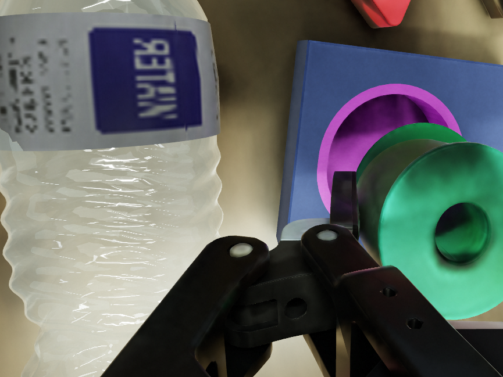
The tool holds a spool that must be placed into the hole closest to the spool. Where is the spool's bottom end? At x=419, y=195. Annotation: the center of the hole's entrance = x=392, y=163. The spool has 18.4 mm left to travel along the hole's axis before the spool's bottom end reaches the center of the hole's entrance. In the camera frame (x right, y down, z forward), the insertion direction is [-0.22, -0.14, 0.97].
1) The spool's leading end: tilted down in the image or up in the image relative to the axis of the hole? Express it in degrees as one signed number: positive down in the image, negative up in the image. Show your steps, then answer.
Leading end at x=419, y=195
30 mm back along its center line: x=455, y=223
If it were straight, that would be at x=455, y=223
The difference has a component of 0.4 px down in the image
At about 3.38 px/mm, that's 0.4 / 3.38 = 0.1 mm
Its rear end leans asin(0.1 / 30) = 0° that way
So: 0
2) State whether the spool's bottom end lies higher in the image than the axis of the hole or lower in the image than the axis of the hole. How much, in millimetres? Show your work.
Leading end at x=419, y=195, hole at x=392, y=163
Gap along the axis ≈ 18.4 mm
Pushed straight in, it lands at x=402, y=182
Its miss has a component of 19.1 px down in the image
Scale that way ≈ 2.65 px/mm
Offset = 19.1 / 2.65 = 7.2 mm
So: Lower, 7.2 mm
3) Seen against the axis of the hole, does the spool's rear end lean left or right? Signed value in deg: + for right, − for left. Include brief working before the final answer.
Leading end at x=419, y=195
30 mm back along its center line: x=455, y=223
If it were straight, that would be at x=455, y=223
The difference has a component of 0.2 px right
At about 3.28 px/mm, that's 0.2 / 3.28 = 0.1 mm
Its rear end leans asin(0.1 / 30) = 0° that way
So: 0
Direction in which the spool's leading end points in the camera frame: [-0.23, -0.14, 0.96]
